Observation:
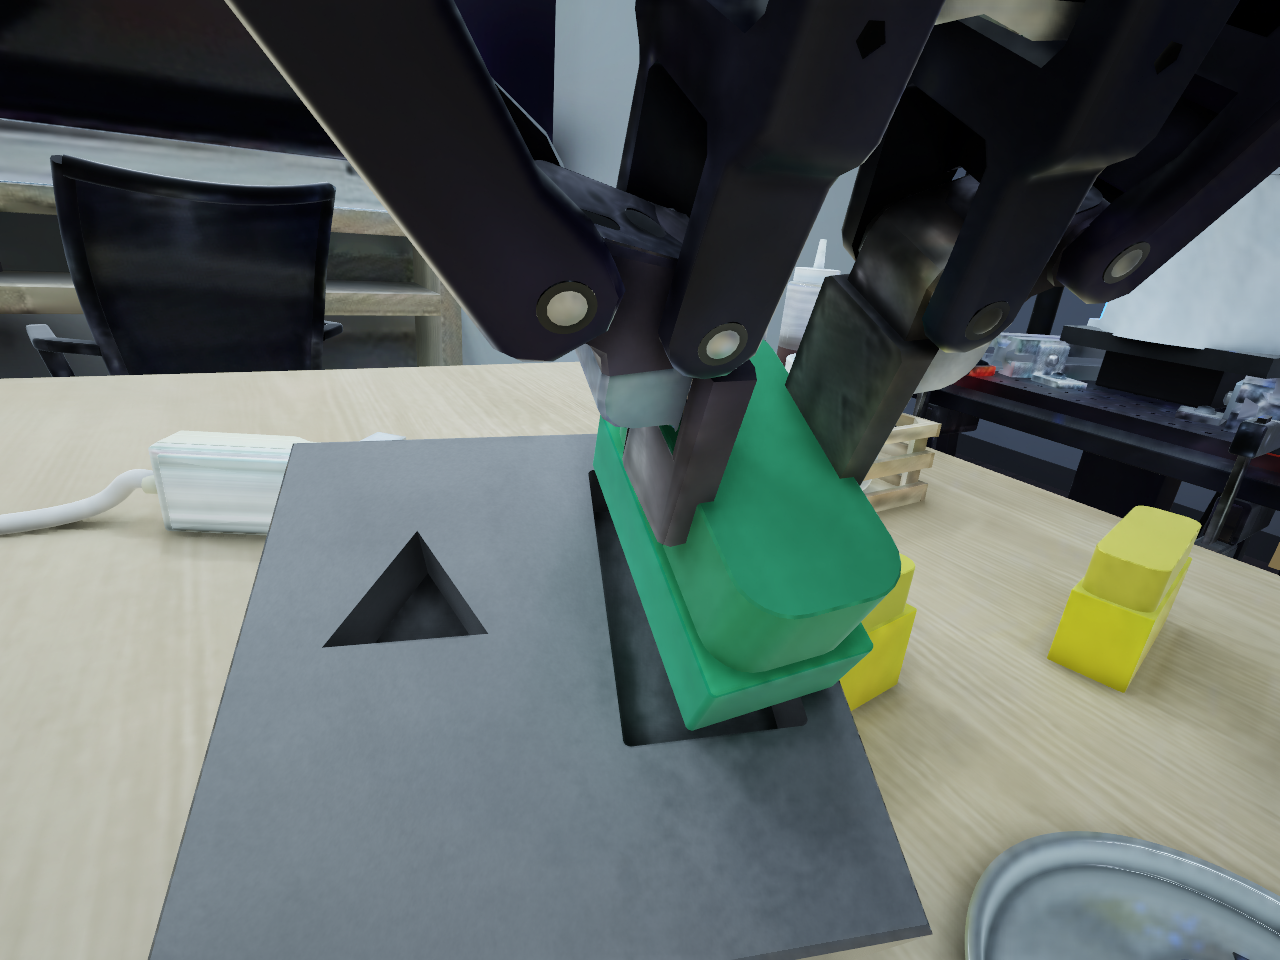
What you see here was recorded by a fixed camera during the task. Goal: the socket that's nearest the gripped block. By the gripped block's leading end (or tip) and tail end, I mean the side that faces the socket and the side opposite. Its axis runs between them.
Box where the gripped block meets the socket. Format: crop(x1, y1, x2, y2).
crop(430, 290, 940, 800)
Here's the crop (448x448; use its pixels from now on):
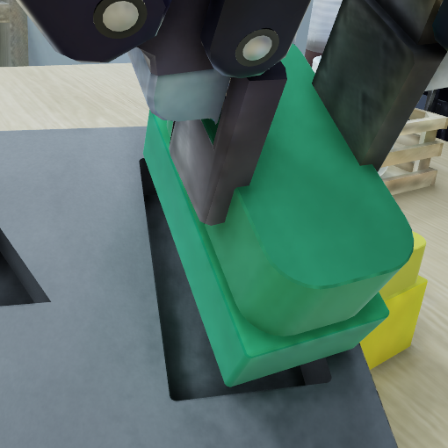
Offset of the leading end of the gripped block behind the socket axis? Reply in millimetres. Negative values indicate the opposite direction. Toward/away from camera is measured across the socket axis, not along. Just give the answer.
2.0
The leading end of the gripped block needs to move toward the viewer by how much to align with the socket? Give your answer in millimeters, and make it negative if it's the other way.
2.0
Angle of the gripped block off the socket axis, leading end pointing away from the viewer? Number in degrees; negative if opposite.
3
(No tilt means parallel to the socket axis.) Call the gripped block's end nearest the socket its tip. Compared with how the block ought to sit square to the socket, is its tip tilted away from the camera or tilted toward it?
Away from the camera
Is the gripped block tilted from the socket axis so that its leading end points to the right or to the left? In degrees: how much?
Left, 4°
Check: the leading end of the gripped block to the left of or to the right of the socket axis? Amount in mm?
Right, 2.8 mm
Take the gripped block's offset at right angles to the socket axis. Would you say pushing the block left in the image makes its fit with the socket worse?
No
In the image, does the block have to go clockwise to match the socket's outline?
Yes.
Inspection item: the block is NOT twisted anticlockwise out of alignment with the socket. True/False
False
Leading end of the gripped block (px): x=239, y=240
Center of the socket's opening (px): x=223, y=255
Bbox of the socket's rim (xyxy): [138, 153, 333, 401]
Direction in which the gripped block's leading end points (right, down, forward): [-0.15, 0.60, 0.79]
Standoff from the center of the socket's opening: 5.2 mm
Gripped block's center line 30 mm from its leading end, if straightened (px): x=265, y=156
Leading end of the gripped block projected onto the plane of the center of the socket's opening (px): x=236, y=252
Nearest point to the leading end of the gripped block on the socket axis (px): x=226, y=243
